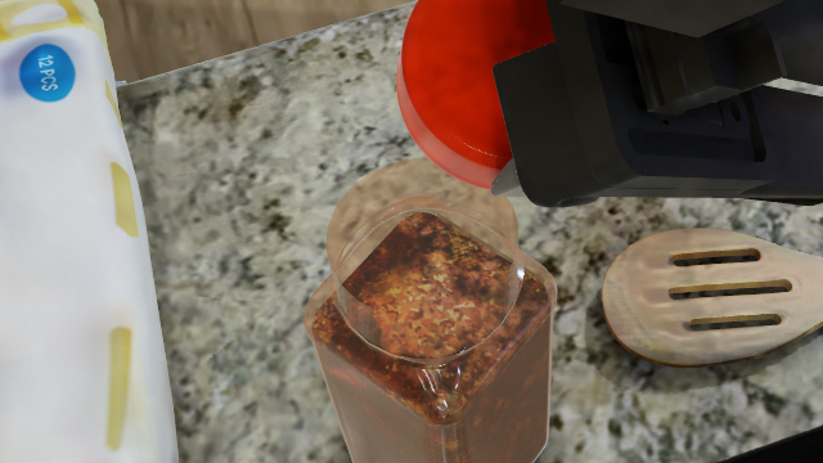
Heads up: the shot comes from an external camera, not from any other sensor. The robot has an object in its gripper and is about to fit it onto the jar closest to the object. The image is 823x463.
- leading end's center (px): (507, 84)
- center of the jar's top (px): (422, 233)
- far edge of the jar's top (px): (419, 155)
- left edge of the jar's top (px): (325, 239)
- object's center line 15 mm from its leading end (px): (515, 64)
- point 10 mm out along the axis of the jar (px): (419, 212)
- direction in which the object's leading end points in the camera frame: [-0.04, 0.18, 0.98]
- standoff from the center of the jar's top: 26 mm
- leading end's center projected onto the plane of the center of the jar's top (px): (508, 146)

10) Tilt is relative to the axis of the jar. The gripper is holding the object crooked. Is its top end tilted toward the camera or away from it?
toward

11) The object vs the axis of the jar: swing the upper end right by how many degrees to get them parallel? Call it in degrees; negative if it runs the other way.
-6

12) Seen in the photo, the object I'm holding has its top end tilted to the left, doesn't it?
No

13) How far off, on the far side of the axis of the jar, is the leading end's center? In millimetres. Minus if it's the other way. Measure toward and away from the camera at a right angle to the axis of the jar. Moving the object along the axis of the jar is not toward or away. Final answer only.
27
